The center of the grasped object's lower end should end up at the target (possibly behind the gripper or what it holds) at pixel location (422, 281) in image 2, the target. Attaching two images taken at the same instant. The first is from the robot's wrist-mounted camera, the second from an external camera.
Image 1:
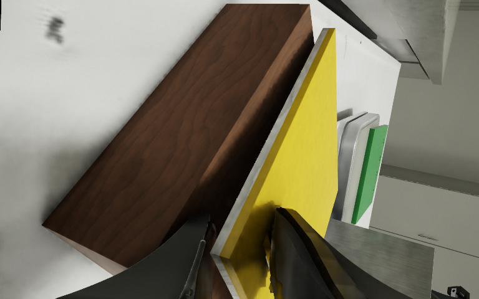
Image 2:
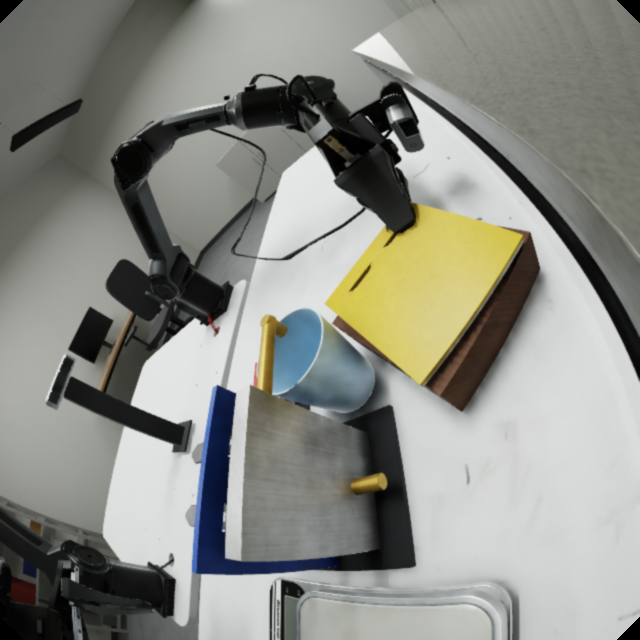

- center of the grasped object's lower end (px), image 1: [296, 205]
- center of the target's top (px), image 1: [279, 200]
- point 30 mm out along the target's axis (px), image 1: [340, 217]
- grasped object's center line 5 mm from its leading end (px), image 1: [306, 208]
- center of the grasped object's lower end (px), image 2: [416, 276]
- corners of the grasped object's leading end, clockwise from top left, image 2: [407, 204], [524, 240], [423, 387], [328, 306]
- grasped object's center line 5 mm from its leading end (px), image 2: [413, 272]
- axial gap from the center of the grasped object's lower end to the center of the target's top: 8.9 mm
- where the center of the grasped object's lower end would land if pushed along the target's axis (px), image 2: [421, 283]
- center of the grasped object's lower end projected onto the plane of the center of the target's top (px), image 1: [279, 201]
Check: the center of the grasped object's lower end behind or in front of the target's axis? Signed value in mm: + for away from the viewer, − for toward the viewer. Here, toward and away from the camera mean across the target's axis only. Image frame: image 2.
-0.8
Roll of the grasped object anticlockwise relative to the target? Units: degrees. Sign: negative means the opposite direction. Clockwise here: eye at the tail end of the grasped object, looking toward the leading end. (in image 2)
-6
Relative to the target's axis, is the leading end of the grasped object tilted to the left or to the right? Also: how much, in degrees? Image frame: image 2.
1 degree left
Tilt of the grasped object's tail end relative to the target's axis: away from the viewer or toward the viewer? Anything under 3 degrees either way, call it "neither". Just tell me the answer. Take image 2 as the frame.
toward
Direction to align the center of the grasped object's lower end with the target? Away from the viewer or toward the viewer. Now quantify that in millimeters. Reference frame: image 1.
1.2 mm toward
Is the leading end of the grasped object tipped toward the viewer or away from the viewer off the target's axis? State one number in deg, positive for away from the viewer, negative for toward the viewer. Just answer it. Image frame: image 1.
-3
